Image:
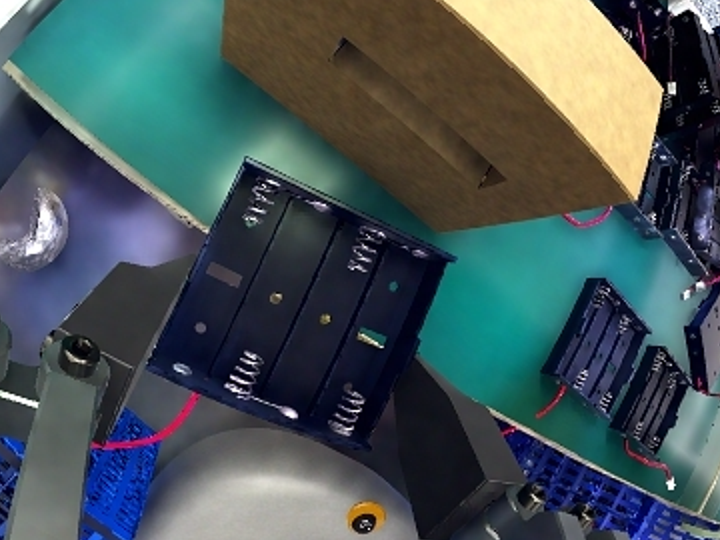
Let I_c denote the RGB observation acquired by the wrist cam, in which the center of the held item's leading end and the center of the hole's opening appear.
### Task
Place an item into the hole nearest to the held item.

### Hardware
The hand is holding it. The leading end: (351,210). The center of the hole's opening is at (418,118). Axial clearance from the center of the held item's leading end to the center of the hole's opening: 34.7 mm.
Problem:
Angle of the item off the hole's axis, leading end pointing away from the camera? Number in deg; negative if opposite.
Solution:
-4
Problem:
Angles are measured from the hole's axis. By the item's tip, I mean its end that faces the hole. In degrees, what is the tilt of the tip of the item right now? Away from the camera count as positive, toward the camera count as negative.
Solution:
-4°
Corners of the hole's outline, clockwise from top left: (342,36), (508,180), (478,189), (327,60)
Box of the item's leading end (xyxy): [243, 152, 459, 255]
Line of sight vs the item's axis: 79°
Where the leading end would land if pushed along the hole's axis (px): (416,117)
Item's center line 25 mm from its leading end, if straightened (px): (294,285)
